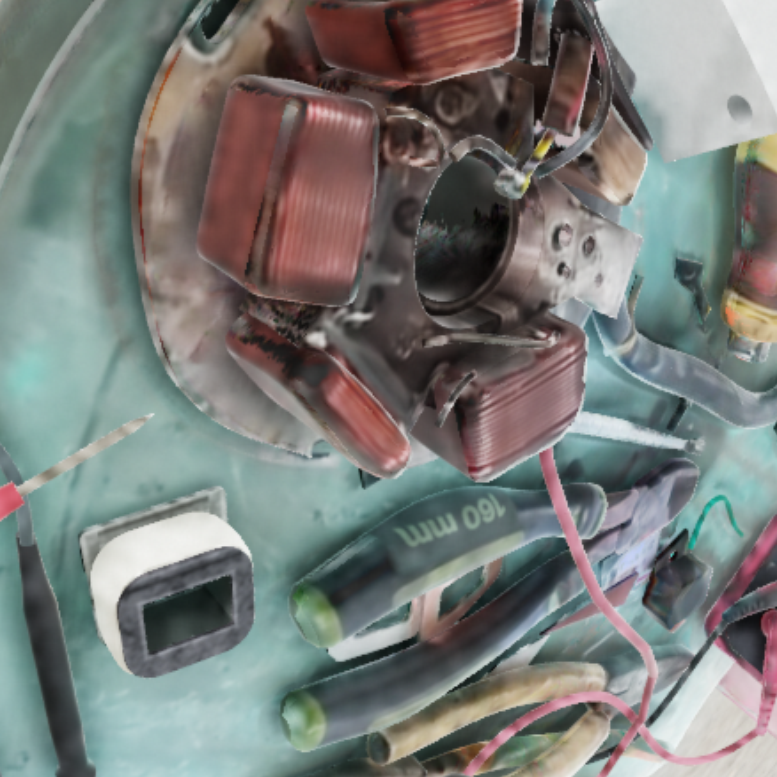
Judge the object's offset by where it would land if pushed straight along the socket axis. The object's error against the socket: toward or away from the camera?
Toward
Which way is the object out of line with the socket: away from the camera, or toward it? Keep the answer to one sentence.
It is out of line toward the camera.
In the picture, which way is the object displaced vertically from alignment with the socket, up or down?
Up
